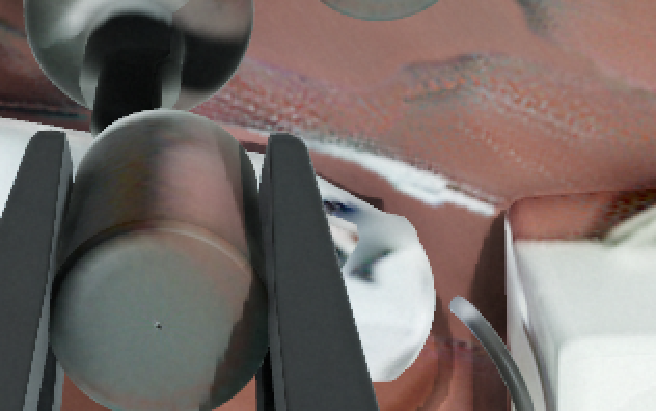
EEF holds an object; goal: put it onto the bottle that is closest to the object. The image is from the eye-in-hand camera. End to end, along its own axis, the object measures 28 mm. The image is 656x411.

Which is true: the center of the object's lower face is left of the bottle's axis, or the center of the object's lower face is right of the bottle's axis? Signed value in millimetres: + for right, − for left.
5.6
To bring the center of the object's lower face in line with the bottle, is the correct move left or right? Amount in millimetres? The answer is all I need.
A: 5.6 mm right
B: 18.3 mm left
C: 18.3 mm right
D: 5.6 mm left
D
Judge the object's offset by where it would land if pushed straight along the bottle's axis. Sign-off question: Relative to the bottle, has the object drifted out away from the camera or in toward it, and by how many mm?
In toward the camera, 5.0 mm
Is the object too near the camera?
Yes
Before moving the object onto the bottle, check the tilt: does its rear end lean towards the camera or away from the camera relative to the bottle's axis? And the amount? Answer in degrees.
Towards, 9 degrees
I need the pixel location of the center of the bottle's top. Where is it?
(124, 127)
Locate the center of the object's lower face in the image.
(165, 192)
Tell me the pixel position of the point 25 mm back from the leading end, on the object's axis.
(159, 307)
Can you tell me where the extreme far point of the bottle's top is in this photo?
(122, 157)
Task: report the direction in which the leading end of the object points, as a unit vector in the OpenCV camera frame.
[0.07, -0.29, 0.95]
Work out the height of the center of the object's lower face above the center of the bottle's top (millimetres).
21.3 mm
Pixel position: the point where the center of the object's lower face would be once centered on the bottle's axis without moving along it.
(113, 224)
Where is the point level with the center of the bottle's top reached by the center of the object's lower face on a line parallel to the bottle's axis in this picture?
(171, 98)
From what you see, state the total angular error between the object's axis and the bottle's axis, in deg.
9 degrees
